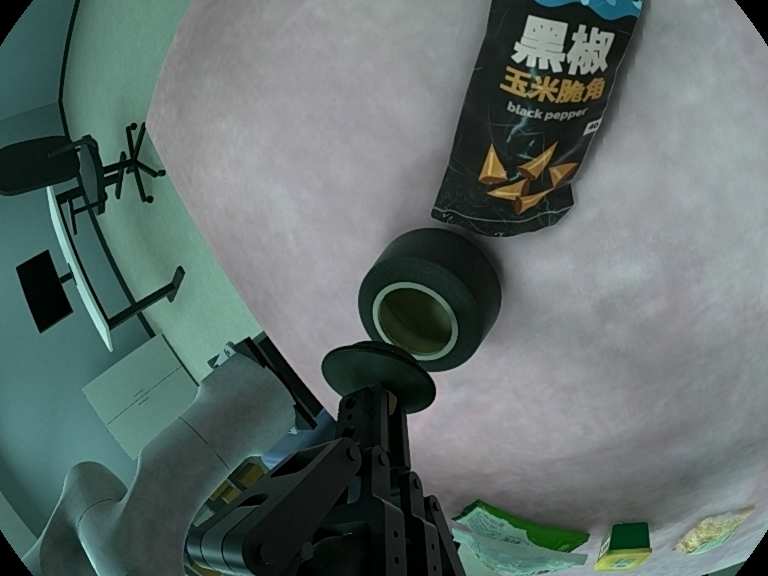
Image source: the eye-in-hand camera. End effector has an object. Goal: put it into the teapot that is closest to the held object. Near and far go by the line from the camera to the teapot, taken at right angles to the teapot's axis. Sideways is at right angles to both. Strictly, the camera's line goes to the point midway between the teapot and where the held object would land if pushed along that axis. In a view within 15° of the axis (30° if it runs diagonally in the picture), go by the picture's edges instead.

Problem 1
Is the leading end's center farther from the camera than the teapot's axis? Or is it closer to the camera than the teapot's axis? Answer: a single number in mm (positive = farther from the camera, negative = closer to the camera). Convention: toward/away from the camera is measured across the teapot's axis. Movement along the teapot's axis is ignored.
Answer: 0.1
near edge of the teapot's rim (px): x=432, y=296
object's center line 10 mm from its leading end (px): x=378, y=381
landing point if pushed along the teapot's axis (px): x=413, y=324
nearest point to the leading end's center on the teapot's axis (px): x=383, y=365
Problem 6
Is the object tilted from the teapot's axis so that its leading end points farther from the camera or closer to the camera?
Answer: closer
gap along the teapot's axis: 42.2 mm
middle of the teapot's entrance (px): x=413, y=324
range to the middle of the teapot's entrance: 19.7 cm
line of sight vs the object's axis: 57°
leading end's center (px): x=383, y=366
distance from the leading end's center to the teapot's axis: 0.1 mm
